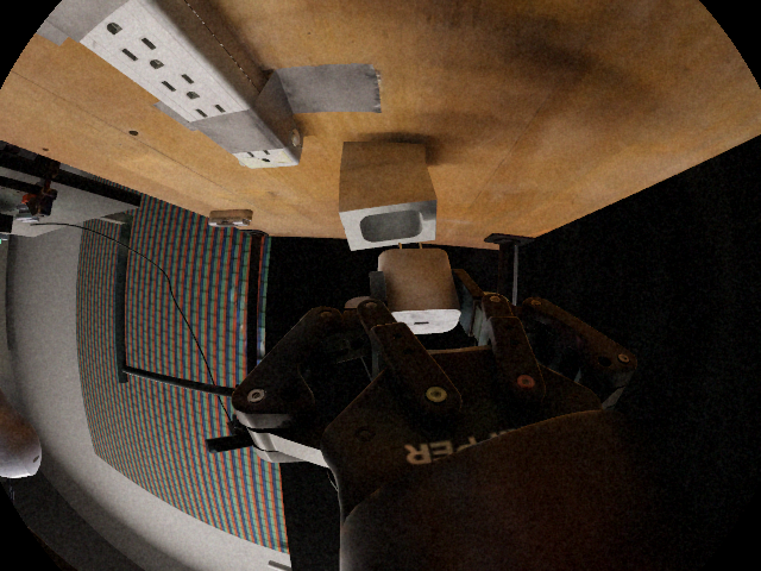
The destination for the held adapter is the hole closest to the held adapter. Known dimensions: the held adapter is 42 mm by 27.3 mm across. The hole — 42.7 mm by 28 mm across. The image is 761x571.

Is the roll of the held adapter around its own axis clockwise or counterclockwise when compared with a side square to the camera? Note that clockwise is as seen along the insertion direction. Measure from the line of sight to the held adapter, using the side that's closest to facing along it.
Clockwise
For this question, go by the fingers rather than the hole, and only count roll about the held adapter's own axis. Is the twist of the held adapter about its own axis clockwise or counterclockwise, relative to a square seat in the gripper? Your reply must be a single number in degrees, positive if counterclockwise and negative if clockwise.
0
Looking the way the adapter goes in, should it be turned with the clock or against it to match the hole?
Against it
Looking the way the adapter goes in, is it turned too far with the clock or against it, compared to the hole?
With it
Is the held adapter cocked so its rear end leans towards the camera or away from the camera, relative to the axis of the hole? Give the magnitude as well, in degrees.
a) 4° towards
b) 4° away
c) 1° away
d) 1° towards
a
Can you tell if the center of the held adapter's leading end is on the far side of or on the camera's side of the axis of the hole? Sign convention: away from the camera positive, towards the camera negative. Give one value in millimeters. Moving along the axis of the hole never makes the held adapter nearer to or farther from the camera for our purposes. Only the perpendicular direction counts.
0
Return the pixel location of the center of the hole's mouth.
[391, 226]
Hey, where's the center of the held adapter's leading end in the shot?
[409, 244]
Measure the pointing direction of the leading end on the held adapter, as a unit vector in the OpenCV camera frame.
[-0.06, -0.81, 0.58]
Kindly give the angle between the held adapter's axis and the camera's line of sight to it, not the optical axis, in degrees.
47°
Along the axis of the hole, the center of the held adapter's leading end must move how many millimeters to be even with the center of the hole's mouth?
17 mm
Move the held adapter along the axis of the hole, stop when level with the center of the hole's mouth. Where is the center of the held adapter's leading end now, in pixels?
[405, 224]
